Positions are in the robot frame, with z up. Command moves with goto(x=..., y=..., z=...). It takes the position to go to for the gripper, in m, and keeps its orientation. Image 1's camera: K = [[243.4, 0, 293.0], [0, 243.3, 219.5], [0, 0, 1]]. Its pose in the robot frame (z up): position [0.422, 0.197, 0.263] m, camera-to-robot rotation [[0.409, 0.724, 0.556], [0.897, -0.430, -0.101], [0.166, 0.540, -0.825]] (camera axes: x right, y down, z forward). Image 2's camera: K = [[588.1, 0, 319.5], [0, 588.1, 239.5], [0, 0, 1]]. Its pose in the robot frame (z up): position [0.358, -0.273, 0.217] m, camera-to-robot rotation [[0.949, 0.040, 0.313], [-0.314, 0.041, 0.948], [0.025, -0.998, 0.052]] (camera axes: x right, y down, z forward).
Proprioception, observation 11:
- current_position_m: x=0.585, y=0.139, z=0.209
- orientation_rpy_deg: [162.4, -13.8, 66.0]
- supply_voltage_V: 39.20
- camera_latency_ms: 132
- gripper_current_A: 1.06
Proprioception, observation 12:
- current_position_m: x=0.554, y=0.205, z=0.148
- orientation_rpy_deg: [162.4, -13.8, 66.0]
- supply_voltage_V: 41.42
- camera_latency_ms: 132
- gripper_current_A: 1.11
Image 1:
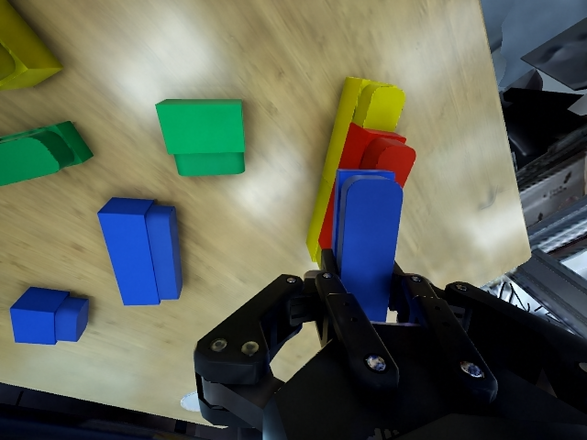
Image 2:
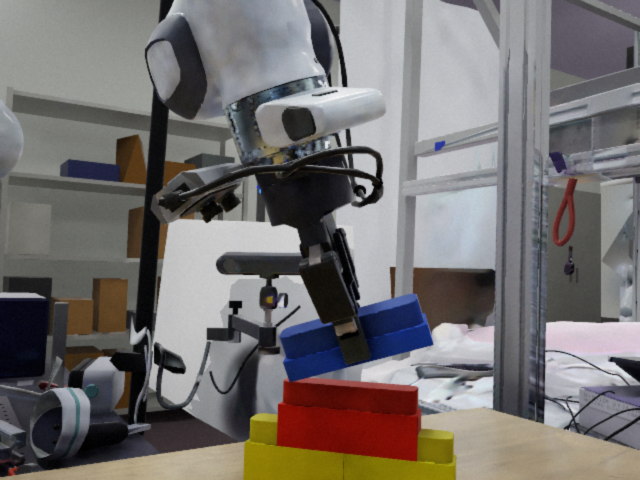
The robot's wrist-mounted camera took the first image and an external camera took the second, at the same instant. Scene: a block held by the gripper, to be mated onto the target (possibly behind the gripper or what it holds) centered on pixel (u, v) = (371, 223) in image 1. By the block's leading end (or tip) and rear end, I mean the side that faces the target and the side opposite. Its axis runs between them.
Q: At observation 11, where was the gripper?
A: x=0.585, y=0.139, z=0.209
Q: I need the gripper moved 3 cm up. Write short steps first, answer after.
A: Now at x=0.554, y=0.205, z=0.148
Move by x=0.000, y=0.000, z=0.030
x: 0.554 + 0.000 = 0.554
y: 0.205 + 0.000 = 0.205
z: 0.148 + 0.030 = 0.178
Answer: goto(x=0.554, y=0.205, z=0.178)
